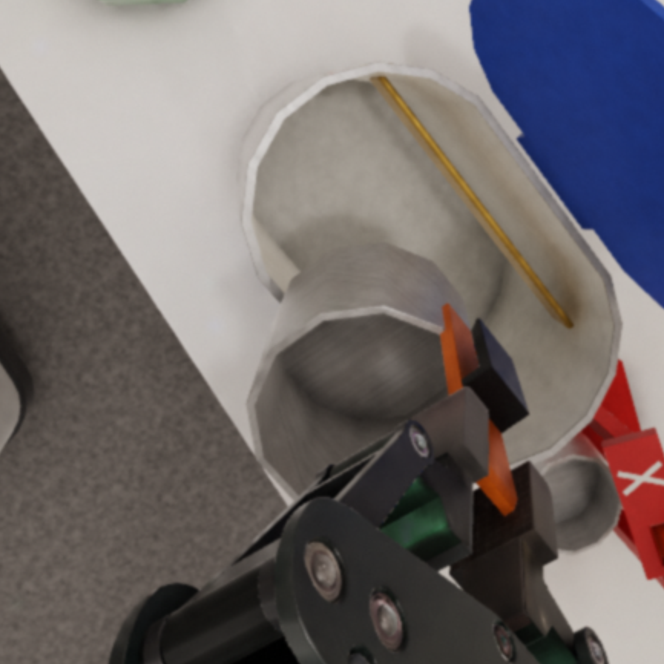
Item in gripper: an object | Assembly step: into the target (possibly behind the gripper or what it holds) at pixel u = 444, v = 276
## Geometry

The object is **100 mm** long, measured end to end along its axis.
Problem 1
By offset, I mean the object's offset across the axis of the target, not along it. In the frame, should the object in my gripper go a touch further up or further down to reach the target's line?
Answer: up
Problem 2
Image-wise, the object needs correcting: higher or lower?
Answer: Higher
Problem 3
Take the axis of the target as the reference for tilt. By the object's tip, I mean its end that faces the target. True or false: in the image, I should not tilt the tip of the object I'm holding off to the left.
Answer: False
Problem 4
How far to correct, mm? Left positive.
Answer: -26 mm
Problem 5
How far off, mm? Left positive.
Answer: 26 mm
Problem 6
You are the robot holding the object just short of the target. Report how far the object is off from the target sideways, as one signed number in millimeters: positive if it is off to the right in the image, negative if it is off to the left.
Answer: -26 mm
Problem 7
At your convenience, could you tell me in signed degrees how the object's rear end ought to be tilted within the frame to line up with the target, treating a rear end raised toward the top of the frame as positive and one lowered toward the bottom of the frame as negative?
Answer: +8.4°
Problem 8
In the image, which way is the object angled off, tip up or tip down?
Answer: Tip up
